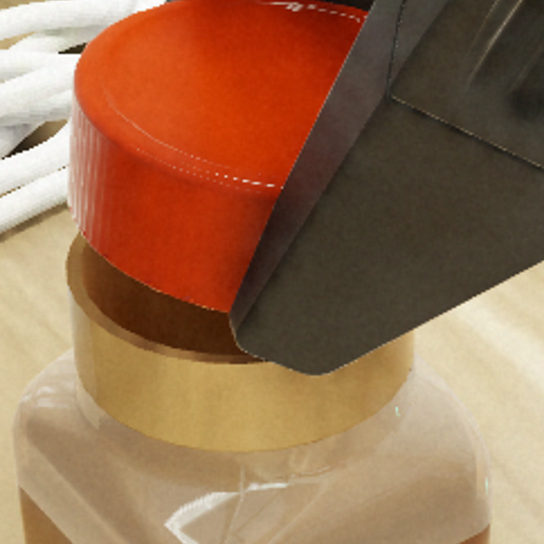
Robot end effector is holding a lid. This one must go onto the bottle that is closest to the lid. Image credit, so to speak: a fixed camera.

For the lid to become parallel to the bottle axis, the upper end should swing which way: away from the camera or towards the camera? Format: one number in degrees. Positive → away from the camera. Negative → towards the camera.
-1

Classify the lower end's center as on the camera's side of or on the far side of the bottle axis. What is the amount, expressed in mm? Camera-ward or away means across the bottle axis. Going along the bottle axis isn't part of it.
Far side, 4 mm

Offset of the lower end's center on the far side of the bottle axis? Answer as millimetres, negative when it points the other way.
4

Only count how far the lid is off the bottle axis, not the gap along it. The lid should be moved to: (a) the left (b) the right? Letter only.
a

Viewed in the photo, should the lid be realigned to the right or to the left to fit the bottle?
Left

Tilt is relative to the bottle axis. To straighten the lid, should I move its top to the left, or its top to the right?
Top to the left

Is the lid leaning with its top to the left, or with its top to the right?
Top to the right

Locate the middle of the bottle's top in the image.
(239, 259)

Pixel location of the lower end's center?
(278, 206)

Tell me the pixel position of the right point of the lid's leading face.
(484, 221)

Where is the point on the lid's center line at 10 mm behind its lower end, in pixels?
(287, 123)

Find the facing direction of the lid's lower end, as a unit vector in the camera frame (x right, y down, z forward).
[-0.14, 0.82, 0.55]

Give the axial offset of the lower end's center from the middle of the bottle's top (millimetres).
4 mm

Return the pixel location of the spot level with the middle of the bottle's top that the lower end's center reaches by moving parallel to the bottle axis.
(279, 236)
